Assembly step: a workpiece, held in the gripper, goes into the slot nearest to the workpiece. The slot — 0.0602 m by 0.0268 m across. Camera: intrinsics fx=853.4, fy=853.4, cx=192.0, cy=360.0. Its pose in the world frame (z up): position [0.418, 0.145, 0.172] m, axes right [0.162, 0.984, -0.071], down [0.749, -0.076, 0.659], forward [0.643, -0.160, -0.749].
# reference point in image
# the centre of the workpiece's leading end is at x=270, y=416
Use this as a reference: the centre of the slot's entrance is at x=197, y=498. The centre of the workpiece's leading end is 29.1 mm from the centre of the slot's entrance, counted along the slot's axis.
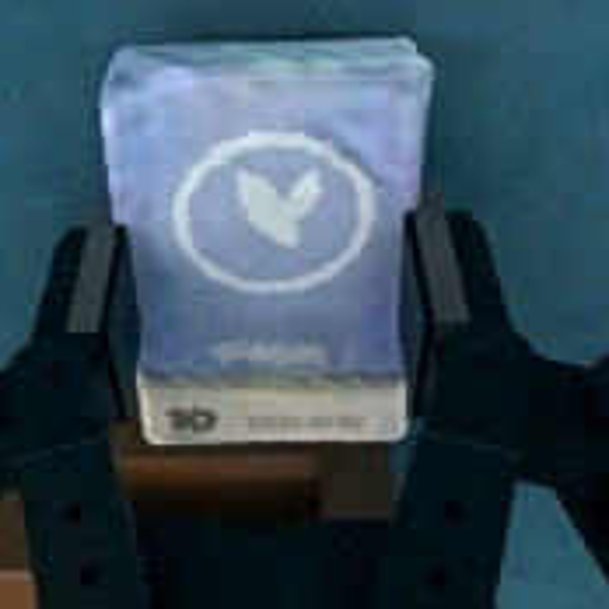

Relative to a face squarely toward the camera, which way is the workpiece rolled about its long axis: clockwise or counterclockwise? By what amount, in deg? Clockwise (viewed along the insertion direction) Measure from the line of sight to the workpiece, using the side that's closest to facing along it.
1.1° clockwise
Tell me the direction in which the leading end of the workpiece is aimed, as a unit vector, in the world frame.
[0.99, -0.08, 0.13]
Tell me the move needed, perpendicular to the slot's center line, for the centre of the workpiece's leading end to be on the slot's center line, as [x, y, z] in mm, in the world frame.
[-1.2, -18.7, -1.9]
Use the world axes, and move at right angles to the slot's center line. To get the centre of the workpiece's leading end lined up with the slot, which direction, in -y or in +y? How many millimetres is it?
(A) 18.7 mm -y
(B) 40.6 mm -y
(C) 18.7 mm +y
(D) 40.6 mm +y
A
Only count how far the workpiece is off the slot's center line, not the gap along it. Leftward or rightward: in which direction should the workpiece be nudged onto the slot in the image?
Leftward
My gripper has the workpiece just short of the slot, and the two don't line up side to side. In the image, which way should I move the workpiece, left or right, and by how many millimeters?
Left, 18.4 mm
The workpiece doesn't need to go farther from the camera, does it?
Yes, it does.
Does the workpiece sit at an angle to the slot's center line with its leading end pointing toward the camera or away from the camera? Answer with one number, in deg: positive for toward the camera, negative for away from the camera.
7.3
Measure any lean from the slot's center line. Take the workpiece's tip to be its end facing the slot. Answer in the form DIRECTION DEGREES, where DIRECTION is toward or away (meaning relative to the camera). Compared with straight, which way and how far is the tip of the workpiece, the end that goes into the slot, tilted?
toward 7.3
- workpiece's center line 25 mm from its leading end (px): x=267, y=315
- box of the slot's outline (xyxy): [76, 455, 323, 543]
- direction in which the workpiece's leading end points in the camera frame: [0.07, 0.83, 0.55]
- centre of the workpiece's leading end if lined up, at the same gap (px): x=184, y=411
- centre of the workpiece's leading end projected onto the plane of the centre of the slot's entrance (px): x=275, y=503
